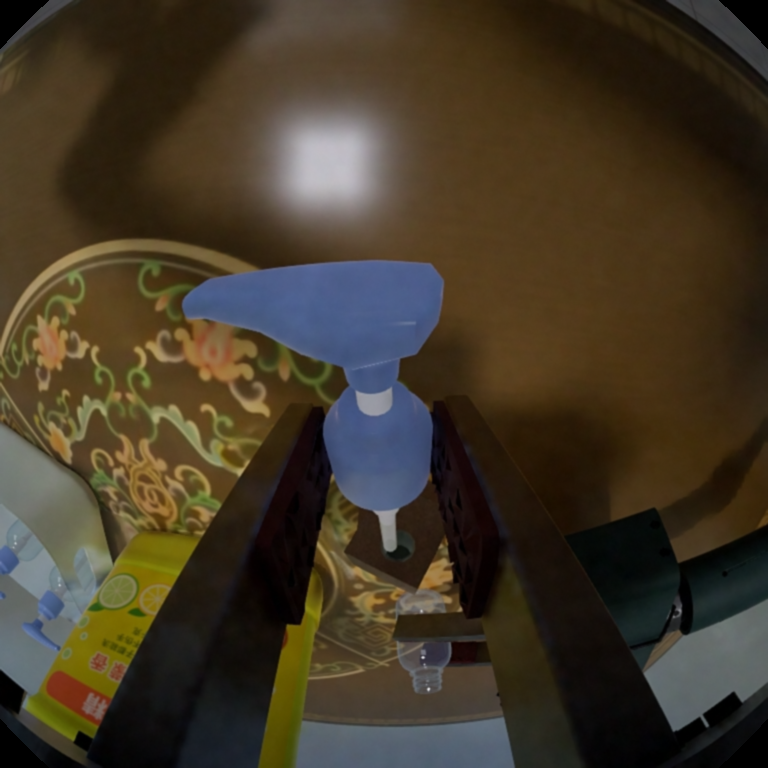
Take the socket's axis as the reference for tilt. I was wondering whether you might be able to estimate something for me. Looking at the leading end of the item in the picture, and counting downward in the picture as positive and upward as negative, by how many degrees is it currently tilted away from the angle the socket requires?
+5°
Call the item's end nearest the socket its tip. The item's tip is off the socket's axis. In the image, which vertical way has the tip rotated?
Down
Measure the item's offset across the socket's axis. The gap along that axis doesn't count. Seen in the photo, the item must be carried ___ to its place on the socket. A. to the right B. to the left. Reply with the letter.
A
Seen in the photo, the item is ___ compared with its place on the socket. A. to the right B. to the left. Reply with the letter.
B
